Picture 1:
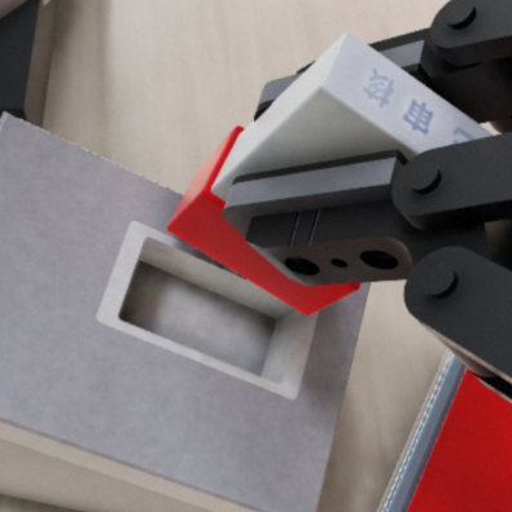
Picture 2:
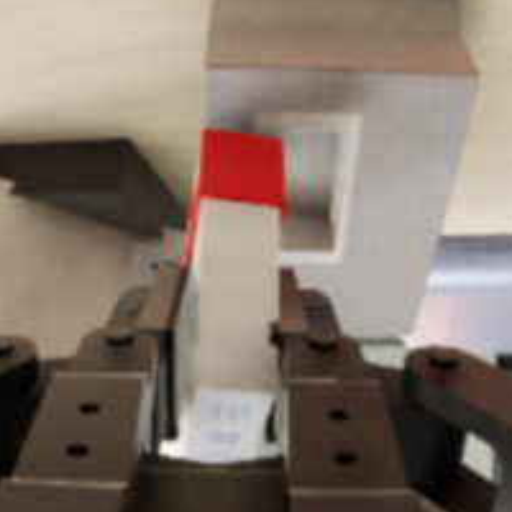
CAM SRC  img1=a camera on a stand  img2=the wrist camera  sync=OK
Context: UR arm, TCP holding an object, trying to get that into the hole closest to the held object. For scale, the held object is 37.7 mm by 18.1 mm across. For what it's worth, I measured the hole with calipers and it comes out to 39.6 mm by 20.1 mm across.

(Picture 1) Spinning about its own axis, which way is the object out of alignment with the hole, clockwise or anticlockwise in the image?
It's out clockwise.
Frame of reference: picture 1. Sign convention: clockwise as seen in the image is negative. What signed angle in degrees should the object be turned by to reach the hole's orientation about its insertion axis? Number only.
9
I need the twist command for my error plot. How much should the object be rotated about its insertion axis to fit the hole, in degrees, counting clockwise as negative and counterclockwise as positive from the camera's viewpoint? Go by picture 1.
9°
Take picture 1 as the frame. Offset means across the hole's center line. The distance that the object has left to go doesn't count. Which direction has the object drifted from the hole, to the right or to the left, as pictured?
It has drifted to the right.
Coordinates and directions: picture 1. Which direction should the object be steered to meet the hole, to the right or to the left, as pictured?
It should be steered to the left.
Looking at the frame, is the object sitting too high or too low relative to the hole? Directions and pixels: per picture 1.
Too high
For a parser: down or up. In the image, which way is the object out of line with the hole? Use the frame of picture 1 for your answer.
up
